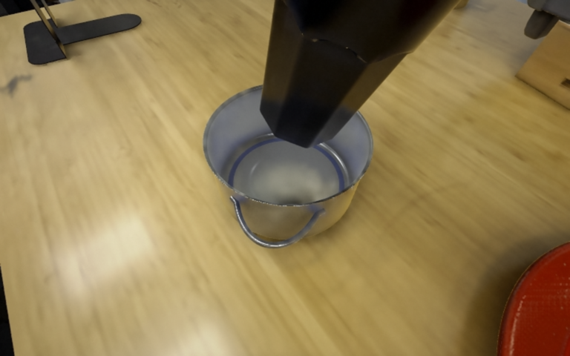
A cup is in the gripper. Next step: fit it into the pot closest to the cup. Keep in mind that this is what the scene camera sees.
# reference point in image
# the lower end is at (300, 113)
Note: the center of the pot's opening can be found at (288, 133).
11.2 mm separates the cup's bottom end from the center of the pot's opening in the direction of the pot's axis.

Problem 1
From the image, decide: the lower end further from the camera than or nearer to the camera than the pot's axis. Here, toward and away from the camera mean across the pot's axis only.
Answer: further

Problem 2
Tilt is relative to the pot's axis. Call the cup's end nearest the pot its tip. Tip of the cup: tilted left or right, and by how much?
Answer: Left by 13°

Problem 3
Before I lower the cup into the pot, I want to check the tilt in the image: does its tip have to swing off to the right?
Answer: Yes

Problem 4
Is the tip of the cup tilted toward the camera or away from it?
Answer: away

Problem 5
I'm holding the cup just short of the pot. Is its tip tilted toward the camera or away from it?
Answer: Away from the camera.

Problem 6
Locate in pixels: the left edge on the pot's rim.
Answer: (207, 128)

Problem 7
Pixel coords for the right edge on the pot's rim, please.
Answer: (370, 138)

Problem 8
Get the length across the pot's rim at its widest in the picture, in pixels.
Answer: 165

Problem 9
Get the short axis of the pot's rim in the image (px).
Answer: 120

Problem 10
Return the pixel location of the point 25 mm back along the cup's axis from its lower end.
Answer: (312, 87)

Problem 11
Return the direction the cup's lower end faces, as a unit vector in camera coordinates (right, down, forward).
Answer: [-0.24, 0.42, 0.88]

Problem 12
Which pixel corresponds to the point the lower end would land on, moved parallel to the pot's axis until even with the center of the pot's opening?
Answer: (299, 125)
